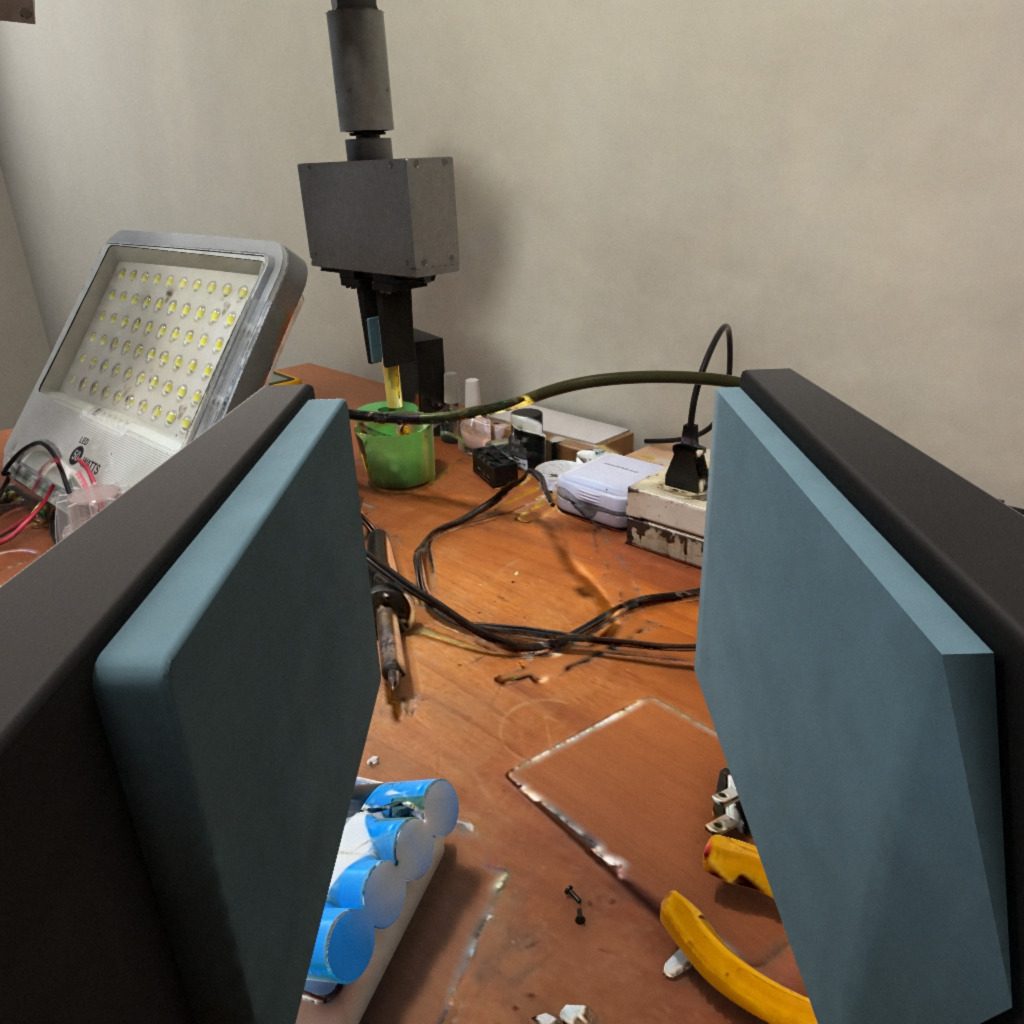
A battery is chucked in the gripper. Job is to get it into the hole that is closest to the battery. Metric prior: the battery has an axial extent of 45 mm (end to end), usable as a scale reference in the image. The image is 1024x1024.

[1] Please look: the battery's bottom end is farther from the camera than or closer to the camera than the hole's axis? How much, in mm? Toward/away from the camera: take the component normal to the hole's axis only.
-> Hard to tell from this view: somewhere between 3.0 mm closer and 11.0 mm farther. I'd look again from closer, or from another side.
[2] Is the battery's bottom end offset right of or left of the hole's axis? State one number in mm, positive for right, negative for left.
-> 7.4
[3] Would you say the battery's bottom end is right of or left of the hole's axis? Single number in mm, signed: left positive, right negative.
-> -7.4
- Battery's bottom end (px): (394, 406)
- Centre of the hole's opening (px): (386, 409)
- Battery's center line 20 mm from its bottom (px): (392, 384)
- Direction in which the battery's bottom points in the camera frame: [0.04, 0.91, 0.41]
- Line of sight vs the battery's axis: 74 degrees
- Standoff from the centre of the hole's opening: 1.3 mm
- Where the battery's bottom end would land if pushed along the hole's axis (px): (395, 407)
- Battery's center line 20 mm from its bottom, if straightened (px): (393, 384)
